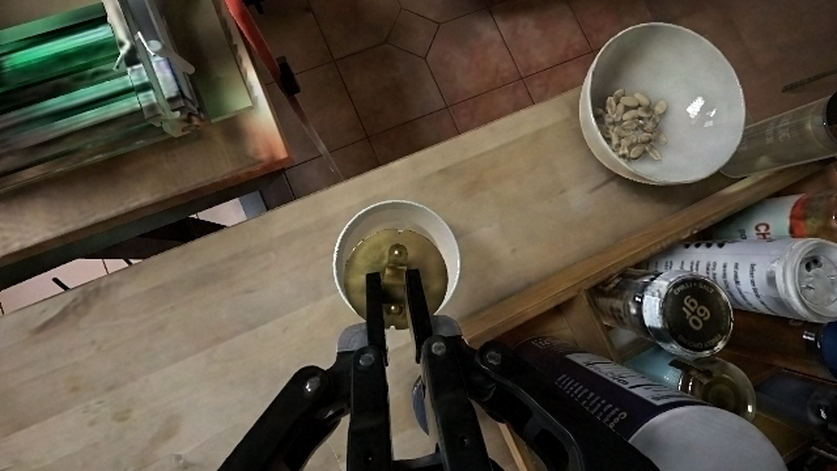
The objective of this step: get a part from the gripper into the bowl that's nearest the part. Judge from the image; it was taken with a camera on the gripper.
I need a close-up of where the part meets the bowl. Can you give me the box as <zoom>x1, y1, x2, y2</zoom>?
<zoom>270, 170, 560, 460</zoom>
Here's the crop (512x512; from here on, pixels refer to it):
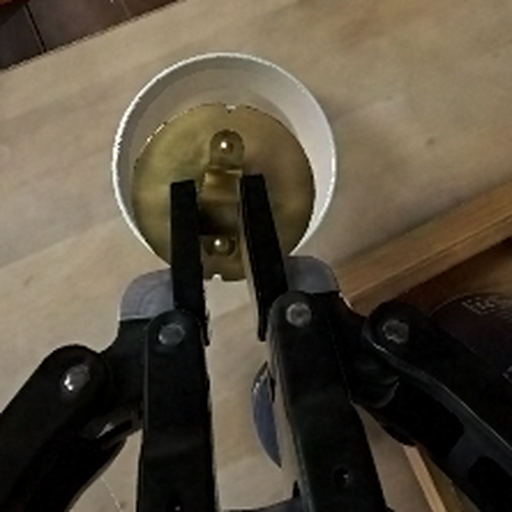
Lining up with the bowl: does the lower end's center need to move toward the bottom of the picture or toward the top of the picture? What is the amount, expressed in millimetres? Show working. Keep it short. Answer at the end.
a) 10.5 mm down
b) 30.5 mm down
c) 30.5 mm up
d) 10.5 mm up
Lower end at [223, 193], bowl at [226, 162]
Gap along the axis ≈ 32.4 mm
Pushed straight in, it lands at [223, 189]
Its miss has a component of 27.1 px toward the bottom of the picture
Scale that way ≈ 2.59 px/mm
Offset = 27.1 / 2.59 = 10.5 mm
So: d
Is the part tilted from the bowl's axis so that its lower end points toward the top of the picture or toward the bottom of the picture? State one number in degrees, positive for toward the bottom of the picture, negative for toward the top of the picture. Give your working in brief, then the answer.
Lower end at [223, 193]
30 mm back along its center line: [219, 222]
If it were straight, that would be at [223, 198]
The difference has a component of 23.6 px toward the bottom of the picture
At about 3.76 px/mm, that's 23.6 / 3.76 = 6.3 mm
Its top leans asin(6.3 / 30) = 12° that way, so its lower end points toward the top of the picture
So: -12
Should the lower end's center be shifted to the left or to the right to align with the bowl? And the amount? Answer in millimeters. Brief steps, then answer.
Lower end at [223, 193], bowl at [226, 162]
Gap along the axis ≈ 32.4 mm
Pushed straight in, it lands at [223, 189]
Its miss has a component of 2.7 px to the left
Scale that way ≈ 2.58 px/mm
Offset = 2.7 / 2.58 = 1.0 mm
So: 1.0 mm right
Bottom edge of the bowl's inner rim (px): [225, 272]
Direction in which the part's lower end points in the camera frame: [-0.04, -0.11, 0.99]
